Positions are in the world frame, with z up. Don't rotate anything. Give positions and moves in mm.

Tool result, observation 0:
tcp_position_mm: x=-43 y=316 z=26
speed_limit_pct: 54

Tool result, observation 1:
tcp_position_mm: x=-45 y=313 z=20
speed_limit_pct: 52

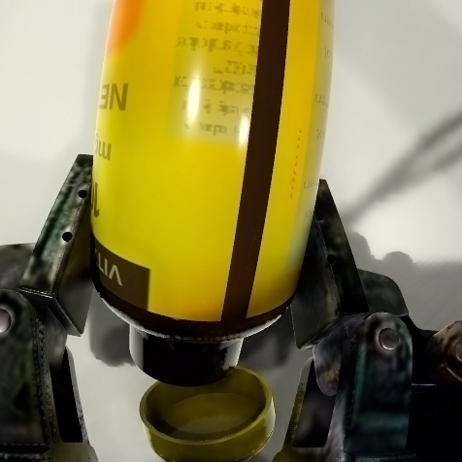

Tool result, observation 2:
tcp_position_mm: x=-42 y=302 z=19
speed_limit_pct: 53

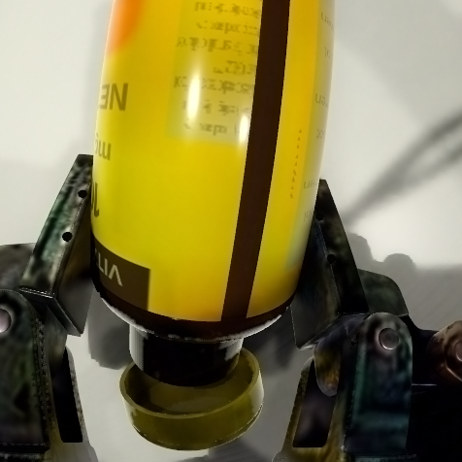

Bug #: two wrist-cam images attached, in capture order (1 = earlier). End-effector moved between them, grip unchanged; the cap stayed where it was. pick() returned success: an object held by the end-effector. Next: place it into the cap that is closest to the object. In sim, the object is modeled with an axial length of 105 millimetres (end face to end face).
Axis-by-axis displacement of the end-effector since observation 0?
x=1 y=-14 z=-7
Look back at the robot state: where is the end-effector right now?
x=-42 y=302 z=19
